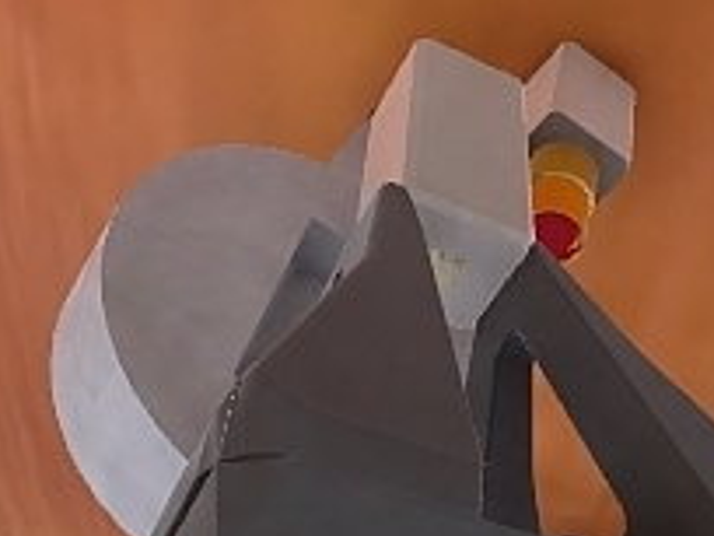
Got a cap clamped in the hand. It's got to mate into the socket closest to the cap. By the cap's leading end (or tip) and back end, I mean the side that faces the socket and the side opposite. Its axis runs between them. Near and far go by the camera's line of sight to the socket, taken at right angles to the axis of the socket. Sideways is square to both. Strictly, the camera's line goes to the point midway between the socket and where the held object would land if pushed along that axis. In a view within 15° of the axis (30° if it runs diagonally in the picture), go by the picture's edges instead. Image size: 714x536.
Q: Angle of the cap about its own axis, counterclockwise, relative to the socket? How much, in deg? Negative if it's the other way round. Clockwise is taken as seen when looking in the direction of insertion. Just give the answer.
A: 10.4

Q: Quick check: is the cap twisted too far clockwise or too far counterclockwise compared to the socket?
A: counterclockwise

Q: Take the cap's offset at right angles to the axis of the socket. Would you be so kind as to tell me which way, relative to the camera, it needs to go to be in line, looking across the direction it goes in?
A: Toward the camera

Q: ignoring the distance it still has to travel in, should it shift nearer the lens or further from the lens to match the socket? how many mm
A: nearer the lens, 6 mm

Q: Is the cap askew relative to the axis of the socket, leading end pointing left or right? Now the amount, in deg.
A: 7.6° right

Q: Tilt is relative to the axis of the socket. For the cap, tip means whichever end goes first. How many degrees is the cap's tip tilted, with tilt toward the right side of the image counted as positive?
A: 7.6°

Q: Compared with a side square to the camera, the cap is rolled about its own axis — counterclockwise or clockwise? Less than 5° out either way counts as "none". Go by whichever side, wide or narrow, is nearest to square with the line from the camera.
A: Counterclockwise

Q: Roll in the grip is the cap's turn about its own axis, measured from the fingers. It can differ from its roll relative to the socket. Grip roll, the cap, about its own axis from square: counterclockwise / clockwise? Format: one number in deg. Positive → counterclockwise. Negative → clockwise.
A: -0.3
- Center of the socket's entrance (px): (329, 325)
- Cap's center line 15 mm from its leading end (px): (456, 159)
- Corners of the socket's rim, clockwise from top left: (312, 216), (409, 282), (350, 452), (230, 378)
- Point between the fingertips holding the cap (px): (445, 243)
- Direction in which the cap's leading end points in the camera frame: [-0.47, 0.66, 0.59]
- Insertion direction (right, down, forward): [-0.58, 0.58, 0.58]
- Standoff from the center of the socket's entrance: 25 mm
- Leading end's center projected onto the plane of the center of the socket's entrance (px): (340, 307)
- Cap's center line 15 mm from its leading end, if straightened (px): (466, 166)
